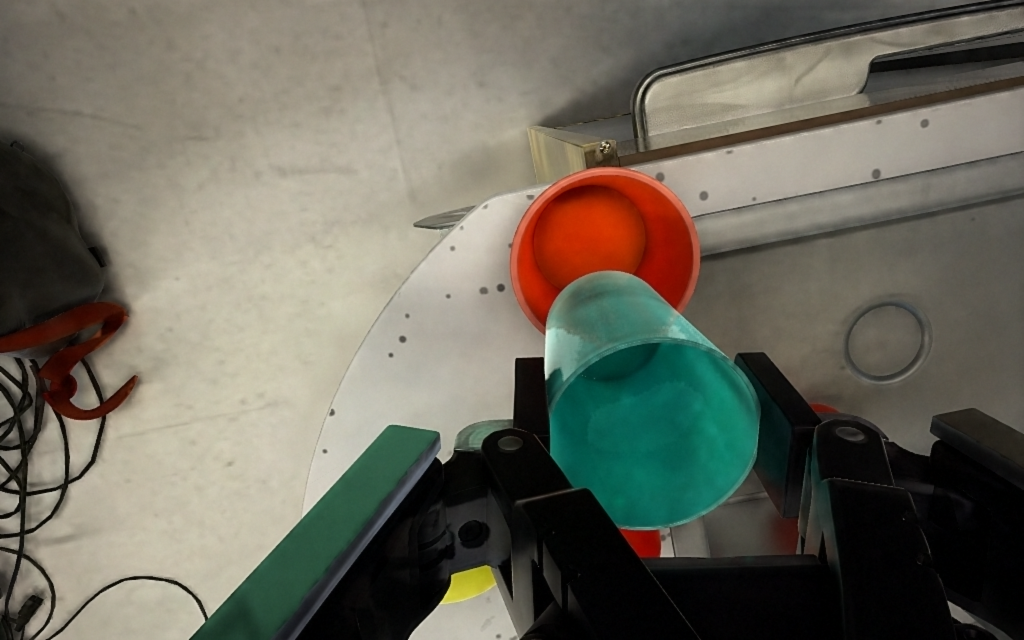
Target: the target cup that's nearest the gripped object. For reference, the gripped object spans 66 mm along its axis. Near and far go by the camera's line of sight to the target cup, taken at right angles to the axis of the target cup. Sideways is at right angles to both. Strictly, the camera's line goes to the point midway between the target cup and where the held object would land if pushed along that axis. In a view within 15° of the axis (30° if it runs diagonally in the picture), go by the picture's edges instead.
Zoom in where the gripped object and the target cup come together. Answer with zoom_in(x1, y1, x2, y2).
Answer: zoom_in(370, 100, 890, 620)
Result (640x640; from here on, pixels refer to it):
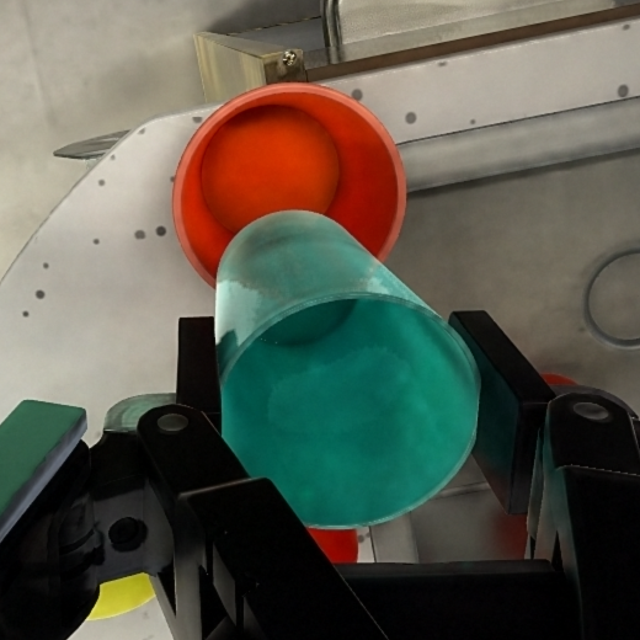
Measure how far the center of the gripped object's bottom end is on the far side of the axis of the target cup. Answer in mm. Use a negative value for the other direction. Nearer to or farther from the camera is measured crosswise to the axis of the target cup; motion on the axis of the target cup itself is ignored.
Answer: 15.9
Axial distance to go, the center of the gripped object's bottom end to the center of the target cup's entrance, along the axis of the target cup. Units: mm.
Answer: Unclear when looking along the axis: roughly 0 to 18 mm. A side view would settle it.
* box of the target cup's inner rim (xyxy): [181, 92, 397, 305]
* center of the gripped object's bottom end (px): [289, 279]
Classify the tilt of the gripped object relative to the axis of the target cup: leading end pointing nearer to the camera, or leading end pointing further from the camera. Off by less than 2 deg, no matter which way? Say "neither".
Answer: nearer
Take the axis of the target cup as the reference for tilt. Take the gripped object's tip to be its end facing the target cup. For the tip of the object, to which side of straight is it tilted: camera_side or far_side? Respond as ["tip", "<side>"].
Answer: ["tip", "camera_side"]
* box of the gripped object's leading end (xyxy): [216, 208, 363, 345]
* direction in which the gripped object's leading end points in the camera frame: [-0.03, -0.37, 0.93]
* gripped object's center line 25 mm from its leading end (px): [307, 321]
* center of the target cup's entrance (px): [289, 202]
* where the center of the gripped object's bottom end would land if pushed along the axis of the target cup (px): [287, 274]
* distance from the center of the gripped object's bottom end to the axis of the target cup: 18.5 mm
